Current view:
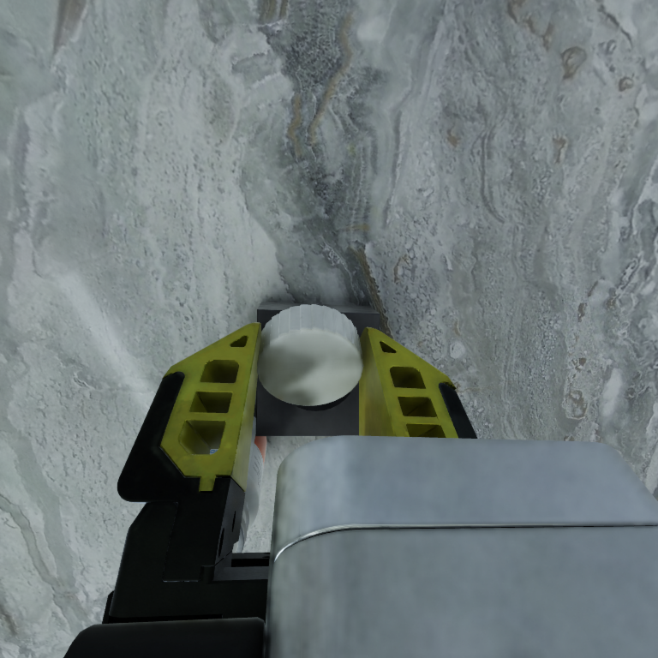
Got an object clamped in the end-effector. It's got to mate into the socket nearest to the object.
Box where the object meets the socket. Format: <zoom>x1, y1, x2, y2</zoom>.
<zoom>150, 200, 490, 540</zoom>
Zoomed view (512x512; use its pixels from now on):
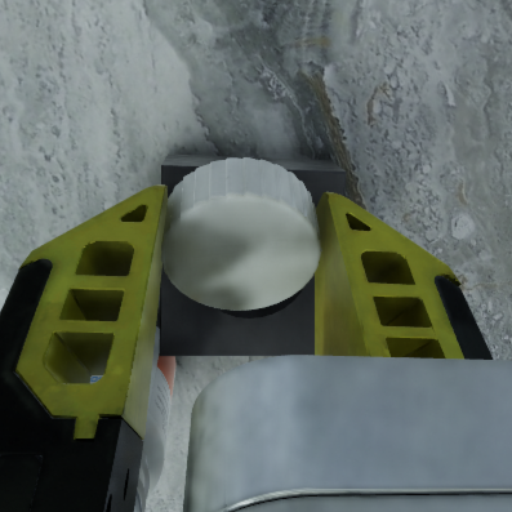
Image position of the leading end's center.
[240, 220]
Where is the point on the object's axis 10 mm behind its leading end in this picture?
[241, 244]
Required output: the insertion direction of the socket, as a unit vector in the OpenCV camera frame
[-0.10, -0.21, 0.97]
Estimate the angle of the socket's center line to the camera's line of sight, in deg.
20
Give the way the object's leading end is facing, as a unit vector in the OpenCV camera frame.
[-0.06, -0.60, 0.79]
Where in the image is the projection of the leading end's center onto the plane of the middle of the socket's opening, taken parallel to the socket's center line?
[235, 194]
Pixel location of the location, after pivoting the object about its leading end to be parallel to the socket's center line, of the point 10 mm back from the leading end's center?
[242, 230]
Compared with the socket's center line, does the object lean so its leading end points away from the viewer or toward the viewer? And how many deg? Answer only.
24 degrees toward
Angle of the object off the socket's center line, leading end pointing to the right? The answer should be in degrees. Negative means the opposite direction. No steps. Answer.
6
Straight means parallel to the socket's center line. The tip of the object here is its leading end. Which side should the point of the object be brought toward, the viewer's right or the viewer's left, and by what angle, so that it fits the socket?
The viewer's left, 6°
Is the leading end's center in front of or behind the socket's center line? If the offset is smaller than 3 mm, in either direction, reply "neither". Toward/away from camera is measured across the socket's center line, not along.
In front
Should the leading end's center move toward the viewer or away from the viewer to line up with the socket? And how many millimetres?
24.4 mm away
